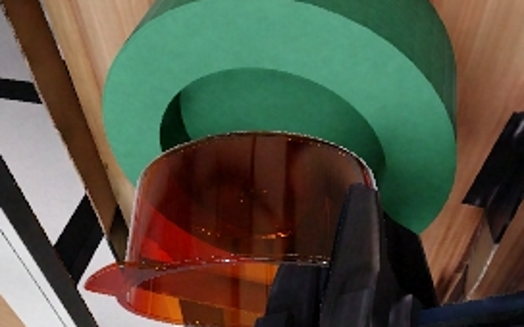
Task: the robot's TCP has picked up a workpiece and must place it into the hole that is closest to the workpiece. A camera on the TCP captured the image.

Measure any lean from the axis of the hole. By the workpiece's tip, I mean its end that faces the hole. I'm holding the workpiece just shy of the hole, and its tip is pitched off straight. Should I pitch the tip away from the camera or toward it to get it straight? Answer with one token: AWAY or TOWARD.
AWAY
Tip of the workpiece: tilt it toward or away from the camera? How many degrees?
Away, 13°
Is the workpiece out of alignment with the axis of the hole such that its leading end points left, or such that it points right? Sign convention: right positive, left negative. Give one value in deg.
-17
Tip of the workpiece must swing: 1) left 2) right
2
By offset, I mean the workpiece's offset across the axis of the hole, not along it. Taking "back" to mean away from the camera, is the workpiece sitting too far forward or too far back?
too far forward
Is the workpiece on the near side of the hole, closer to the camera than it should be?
Yes
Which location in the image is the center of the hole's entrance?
(268, 167)
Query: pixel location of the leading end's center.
(255, 191)
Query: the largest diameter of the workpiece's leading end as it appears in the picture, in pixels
234
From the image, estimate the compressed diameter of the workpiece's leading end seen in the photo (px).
105
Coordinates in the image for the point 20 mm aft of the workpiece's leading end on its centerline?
(256, 246)
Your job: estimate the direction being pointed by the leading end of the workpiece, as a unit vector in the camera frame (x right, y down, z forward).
[-0.02, -0.92, 0.39]
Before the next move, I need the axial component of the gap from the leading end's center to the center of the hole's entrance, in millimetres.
14.6
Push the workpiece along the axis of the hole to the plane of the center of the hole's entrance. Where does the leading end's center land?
(265, 161)
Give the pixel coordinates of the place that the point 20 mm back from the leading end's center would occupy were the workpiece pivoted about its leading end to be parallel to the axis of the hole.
(240, 237)
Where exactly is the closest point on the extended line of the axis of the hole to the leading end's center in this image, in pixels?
(259, 196)
